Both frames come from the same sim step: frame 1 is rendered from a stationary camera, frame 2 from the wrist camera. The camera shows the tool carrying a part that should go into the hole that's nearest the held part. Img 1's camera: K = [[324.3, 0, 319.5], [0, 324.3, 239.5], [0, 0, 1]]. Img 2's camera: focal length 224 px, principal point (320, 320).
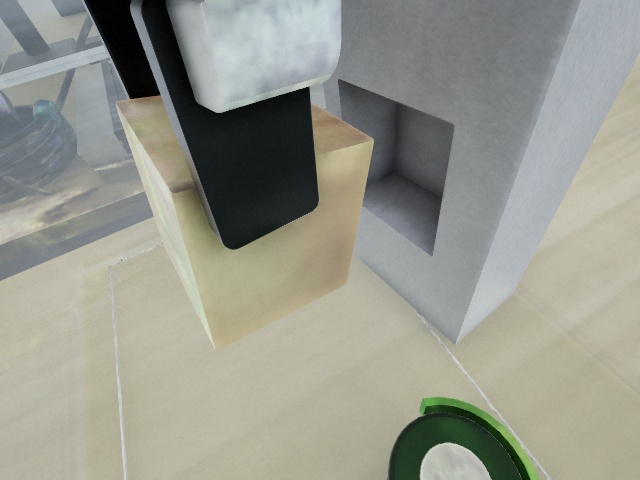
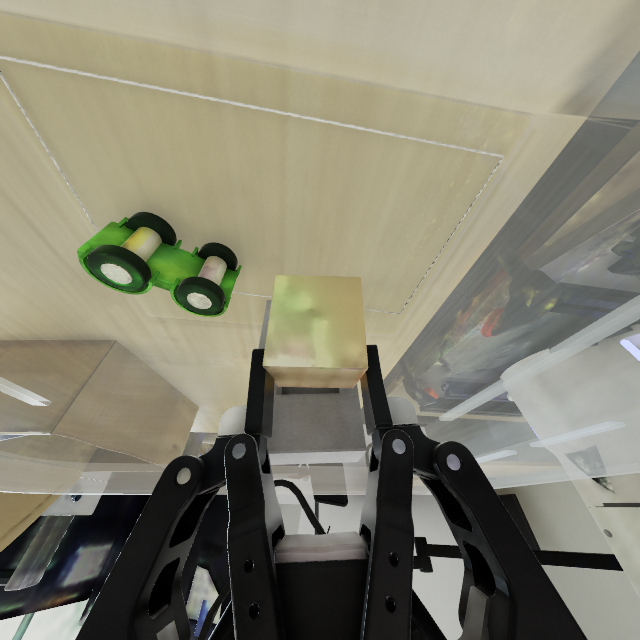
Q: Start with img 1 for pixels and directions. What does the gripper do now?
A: Swing the part's rear end 9° down in the image and 9° farther from the camera, pivoting on its leading end. Twist it 3° counterclockwise, as seen from its rear end. Move the part 8.3 mm down in the image. Then push it straight in.
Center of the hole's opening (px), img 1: (386, 170)
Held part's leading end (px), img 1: (313, 185)
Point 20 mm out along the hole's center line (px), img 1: (342, 196)
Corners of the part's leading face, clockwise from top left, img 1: (275, 79), (376, 139), (348, 284), (278, 210)
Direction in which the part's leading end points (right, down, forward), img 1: [0.82, -0.34, 0.46]
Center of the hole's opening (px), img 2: (309, 361)
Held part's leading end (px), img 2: (316, 348)
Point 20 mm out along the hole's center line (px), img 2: (309, 347)
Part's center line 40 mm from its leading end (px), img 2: (316, 322)
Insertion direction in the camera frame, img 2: [-0.01, 0.65, 0.76]
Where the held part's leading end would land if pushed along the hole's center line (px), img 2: (316, 368)
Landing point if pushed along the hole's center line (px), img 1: (376, 149)
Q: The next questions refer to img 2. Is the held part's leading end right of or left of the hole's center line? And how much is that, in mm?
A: Right, 5.2 mm
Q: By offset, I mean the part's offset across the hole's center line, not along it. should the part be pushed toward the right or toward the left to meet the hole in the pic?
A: toward the left
